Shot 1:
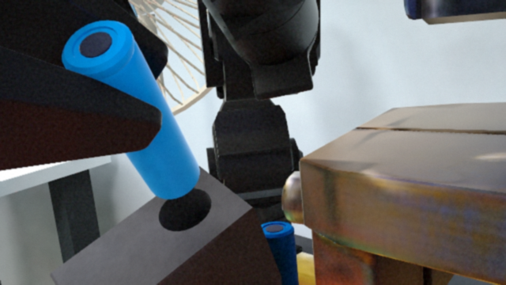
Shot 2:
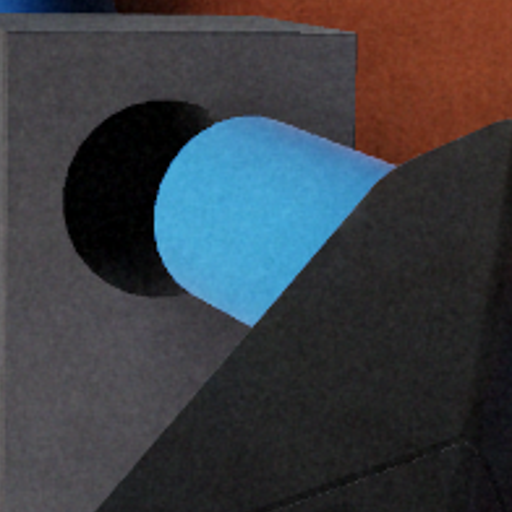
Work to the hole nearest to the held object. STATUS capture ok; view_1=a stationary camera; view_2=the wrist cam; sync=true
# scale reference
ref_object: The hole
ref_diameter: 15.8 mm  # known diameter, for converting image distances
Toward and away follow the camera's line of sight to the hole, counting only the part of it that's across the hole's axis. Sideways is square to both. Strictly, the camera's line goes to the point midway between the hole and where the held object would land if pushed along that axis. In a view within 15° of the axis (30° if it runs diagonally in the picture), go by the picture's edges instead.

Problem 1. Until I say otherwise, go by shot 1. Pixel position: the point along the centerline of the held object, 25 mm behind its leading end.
[141, 121]
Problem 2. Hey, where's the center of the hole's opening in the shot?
[184, 209]
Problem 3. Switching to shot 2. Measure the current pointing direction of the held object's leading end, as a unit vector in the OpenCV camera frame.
[-0.56, -0.18, 0.81]
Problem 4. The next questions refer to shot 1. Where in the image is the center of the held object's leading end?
[174, 177]
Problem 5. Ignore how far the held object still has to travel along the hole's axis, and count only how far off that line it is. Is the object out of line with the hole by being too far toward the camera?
Yes
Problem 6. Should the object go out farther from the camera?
Yes
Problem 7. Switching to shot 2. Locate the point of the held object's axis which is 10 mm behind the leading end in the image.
[303, 239]
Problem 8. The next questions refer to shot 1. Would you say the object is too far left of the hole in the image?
No
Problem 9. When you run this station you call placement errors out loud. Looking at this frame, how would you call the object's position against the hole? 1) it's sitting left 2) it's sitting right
2
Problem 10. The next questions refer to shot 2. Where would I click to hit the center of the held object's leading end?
[236, 207]
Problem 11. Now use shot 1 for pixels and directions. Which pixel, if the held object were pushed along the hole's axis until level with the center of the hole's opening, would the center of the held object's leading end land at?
[192, 211]
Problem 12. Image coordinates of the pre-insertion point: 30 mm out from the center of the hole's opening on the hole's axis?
[143, 130]
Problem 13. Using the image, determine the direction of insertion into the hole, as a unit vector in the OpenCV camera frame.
[0.26, 0.73, 0.63]
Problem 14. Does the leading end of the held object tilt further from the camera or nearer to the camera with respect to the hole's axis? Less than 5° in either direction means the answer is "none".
Further
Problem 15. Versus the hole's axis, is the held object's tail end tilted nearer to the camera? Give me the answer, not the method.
Yes
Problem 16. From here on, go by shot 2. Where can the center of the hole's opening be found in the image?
[163, 199]
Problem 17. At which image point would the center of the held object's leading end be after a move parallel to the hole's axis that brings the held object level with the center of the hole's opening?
[192, 186]
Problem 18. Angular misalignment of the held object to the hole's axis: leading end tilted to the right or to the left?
Left
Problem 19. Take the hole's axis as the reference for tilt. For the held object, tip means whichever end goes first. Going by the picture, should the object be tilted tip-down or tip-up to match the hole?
tip-down
